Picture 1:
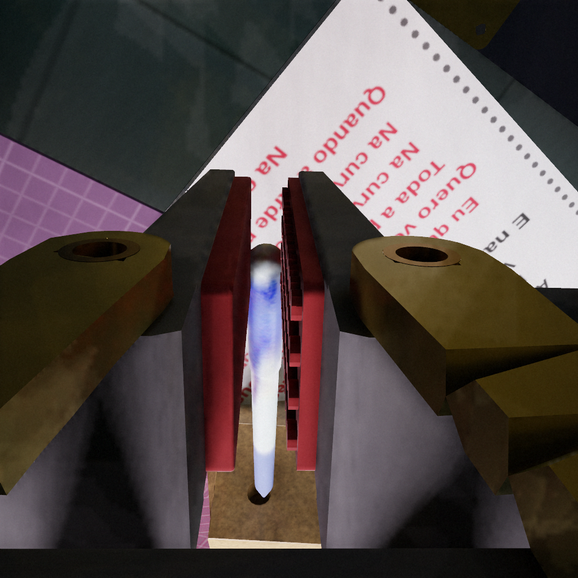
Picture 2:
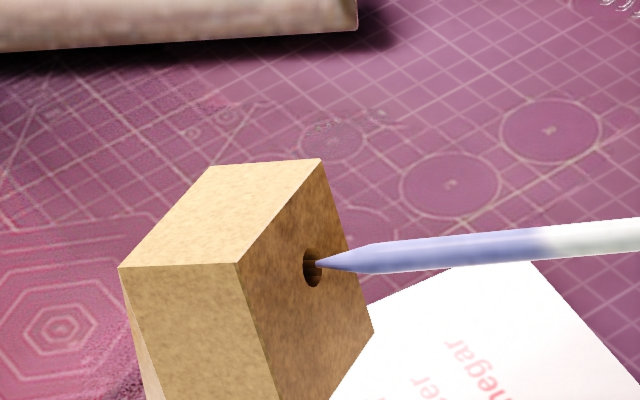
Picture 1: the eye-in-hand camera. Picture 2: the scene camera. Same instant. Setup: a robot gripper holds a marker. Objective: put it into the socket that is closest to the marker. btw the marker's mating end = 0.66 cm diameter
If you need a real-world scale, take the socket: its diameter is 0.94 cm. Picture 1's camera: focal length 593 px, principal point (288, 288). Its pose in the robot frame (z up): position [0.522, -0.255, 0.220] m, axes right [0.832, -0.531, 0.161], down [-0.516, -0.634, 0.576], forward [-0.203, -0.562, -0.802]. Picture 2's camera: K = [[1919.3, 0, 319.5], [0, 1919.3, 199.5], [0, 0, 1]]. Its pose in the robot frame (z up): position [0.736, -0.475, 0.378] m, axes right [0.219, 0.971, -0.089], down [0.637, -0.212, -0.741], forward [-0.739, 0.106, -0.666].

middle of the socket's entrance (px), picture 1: (259, 493)
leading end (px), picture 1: (263, 495)
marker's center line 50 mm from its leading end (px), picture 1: (264, 450)
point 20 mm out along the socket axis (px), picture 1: (258, 474)
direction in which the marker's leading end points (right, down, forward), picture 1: [-0.04, 0.58, 0.81]
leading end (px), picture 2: (316, 264)
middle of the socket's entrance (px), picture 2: (312, 266)
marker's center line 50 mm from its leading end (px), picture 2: (518, 245)
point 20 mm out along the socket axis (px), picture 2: (390, 263)
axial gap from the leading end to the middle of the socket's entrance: 3 mm
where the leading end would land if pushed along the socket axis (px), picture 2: (306, 264)
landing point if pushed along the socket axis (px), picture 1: (263, 497)
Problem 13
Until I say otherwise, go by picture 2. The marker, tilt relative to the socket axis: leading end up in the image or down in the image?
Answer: down
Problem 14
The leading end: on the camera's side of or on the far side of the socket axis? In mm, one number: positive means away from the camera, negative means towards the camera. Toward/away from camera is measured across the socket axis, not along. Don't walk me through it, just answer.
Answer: -3
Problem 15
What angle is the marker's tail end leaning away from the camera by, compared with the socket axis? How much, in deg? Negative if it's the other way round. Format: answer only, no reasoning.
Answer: -1.7
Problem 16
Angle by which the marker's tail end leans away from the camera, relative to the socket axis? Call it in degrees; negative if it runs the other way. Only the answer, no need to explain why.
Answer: -1.7
